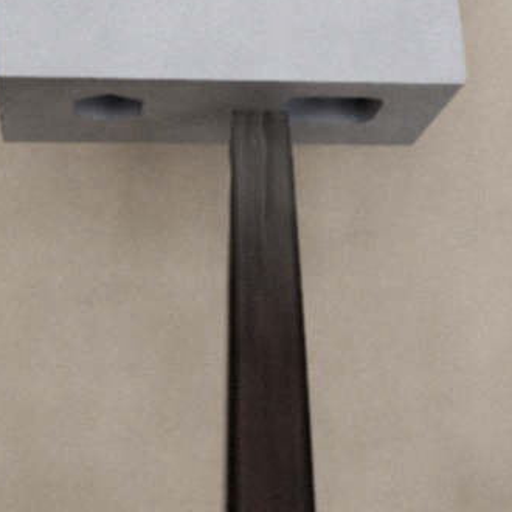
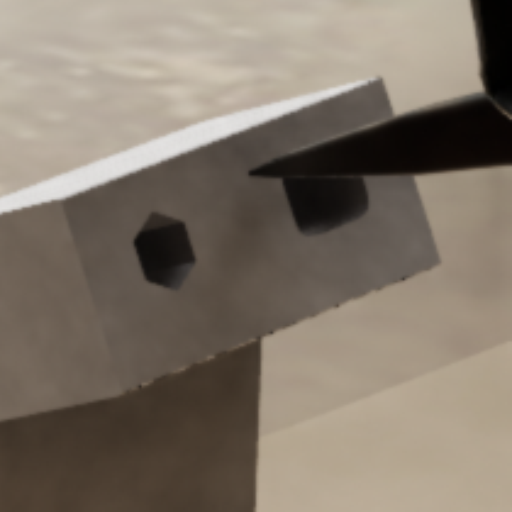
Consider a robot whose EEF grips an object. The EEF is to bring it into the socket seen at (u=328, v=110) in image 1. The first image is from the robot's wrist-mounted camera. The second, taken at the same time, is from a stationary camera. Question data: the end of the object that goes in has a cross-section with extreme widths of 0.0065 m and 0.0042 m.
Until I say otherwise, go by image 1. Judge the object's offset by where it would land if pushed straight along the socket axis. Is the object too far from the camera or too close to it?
Too close to the camera, by 5.5 mm.
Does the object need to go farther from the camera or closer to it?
Farther from the camera, by 5.5 mm.
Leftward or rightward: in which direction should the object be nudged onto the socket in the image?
Rightward
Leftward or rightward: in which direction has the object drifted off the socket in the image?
Leftward
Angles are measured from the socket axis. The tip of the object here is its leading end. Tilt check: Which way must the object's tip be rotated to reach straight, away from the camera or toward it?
The tip must be rotated 3° away from the camera.
